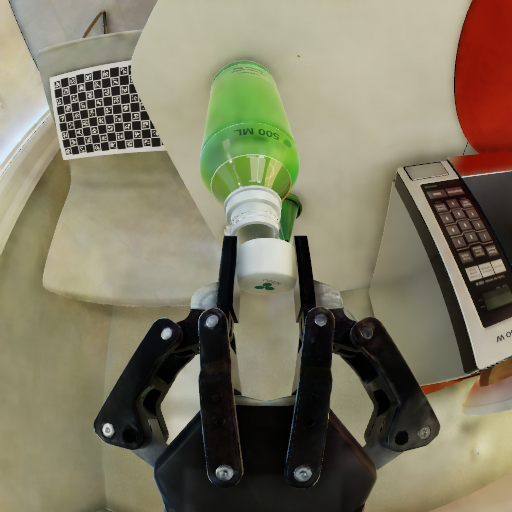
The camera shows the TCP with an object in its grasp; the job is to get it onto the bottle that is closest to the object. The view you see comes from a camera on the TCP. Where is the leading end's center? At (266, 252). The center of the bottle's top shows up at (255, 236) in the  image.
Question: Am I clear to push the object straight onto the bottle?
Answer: No. Swing the object's rear end 5.1° right and 3.9° to the near side, pivoting on its leading end. Shift the object 5.0 mm left. Then slide it straight on.

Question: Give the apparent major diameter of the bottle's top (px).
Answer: 48

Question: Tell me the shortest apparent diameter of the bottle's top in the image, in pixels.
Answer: 28

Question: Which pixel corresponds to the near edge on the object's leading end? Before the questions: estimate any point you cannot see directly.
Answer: (265, 236)

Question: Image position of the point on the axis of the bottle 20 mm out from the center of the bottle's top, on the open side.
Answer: (257, 270)

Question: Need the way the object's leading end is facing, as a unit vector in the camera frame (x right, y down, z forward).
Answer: [0.02, -0.88, 0.47]

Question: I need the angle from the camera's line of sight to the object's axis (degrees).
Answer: 61.3

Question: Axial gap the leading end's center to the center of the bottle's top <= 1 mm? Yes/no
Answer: No

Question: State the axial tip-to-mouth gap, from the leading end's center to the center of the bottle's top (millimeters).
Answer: 10.1

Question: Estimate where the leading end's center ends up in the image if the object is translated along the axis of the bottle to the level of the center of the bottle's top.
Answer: (264, 236)
